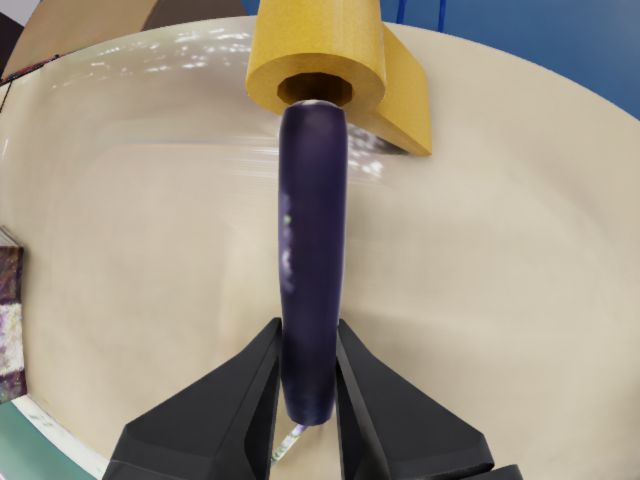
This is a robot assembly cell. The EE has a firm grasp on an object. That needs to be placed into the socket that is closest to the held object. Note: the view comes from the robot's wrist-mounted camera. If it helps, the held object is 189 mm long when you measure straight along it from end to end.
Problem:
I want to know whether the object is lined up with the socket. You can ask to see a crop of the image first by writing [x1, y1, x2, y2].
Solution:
[120, 20, 460, 360]
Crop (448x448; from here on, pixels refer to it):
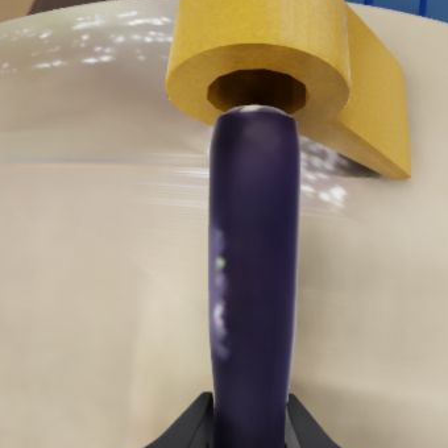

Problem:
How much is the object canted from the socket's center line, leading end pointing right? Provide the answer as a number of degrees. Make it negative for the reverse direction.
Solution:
-1

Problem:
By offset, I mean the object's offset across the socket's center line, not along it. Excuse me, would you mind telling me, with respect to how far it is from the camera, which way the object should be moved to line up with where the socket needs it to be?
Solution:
Nearer the camera

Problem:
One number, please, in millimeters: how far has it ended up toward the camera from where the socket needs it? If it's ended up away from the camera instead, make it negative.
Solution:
-3.9 mm

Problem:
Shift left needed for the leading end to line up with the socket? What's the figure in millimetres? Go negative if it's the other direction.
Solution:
-0.1

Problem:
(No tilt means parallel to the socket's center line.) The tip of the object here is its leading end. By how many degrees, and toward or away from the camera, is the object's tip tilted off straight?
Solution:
13 degrees, toward the camera.

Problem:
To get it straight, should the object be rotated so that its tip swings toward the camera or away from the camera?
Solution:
Away from the camera
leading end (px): (256, 111)
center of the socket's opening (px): (257, 96)
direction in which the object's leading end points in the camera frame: [0.03, -0.98, -0.21]
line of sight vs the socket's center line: 60°
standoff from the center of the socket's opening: 2.2 mm
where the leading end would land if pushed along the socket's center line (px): (256, 104)
